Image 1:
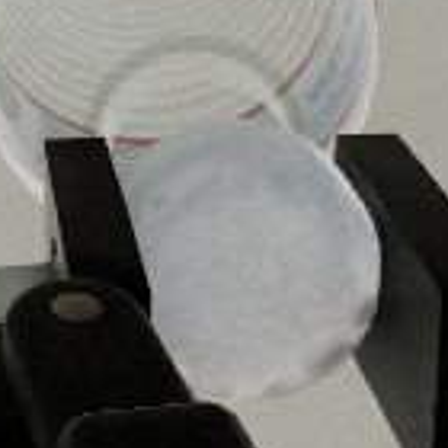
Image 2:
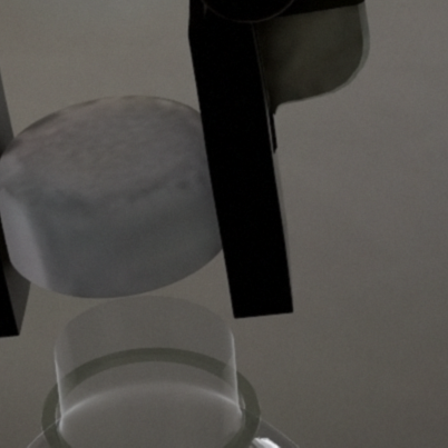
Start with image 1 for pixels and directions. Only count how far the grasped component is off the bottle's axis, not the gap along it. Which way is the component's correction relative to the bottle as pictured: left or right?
Left

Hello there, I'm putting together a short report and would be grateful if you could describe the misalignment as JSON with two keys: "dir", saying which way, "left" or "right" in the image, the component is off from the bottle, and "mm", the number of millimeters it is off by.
{"dir": "right", "mm": 1.1}

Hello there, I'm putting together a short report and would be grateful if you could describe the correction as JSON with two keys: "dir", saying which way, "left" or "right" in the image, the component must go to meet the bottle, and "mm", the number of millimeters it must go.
{"dir": "left", "mm": 1.1}

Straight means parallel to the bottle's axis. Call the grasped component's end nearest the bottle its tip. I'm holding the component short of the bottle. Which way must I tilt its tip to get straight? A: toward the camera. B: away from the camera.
A

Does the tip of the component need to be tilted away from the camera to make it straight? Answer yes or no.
no

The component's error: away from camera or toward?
Away from the camera.

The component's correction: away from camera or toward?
Toward the camera.

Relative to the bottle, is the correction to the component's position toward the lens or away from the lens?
Toward the lens

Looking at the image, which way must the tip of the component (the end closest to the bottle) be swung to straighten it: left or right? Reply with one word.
right

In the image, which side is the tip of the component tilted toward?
Left
